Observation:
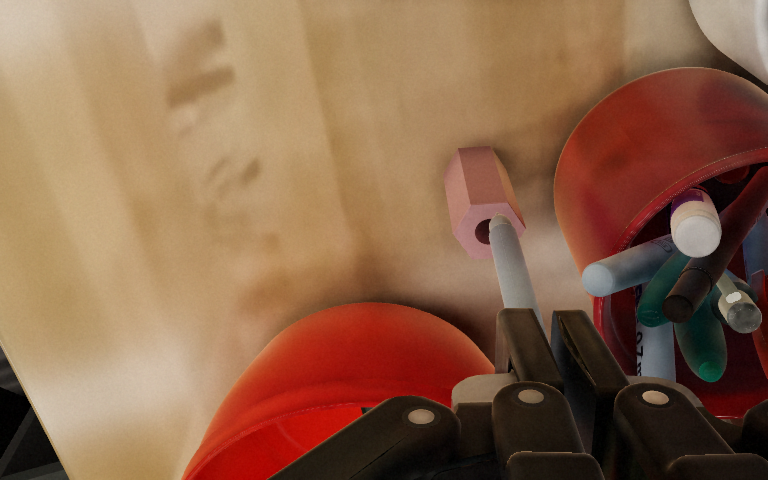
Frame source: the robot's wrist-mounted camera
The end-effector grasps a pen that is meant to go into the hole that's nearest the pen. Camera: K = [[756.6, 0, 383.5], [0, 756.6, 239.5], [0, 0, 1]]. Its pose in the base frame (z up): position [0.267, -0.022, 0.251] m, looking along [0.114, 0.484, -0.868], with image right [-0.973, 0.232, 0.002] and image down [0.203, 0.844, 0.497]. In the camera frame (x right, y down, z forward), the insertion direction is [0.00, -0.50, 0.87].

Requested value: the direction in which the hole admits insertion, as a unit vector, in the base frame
[0.00, 0.00, -1.00]

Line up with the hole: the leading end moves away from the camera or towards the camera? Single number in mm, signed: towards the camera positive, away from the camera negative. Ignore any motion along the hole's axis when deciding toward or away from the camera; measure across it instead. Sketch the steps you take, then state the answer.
Leading end at (497, 212), hole at (489, 231)
Gap along the axis ≈ 3.7 mm
Pushed straight in, it lands at (495, 207)
Its miss has a component of 22.3 px towards the camera
Scale that way ≈ 2.81 px/mm
Offset = 22.3 / 2.81 = 7.9 mm
So: -7.9

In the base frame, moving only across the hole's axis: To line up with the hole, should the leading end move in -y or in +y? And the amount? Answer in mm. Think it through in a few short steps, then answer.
Move right ≈ -3.7 mm, along [-1.00, -0.06, 0.00]
Move away from the camera ≈ 7.9 mm, along [-0.06, 1.00, 0.00]
y: -3.7 × -0.06 + 7.9 × 1.0 = 8.1 mm
So: +y, 8.1 mm

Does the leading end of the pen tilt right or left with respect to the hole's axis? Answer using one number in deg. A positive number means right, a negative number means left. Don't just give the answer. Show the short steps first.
Leading end at (497, 212)
30 mm back along its center line: (510, 265)
If it were straight, that would be at (511, 264)
The difference has a component of 1.2 px left
At about 3.76 px/mm, that's 1.2 / 3.76 = 0.3 mm
Its tail end leans asin(0.3 / 30) = 1° that way, so its leading end points right
So: 1

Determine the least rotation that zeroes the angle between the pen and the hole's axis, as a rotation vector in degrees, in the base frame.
[0, -1, 0]

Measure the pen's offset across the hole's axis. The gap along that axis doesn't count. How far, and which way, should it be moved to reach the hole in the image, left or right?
3.7 mm left

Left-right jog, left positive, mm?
3.7 mm
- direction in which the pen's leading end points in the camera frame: [0.01, -0.50, 0.87]
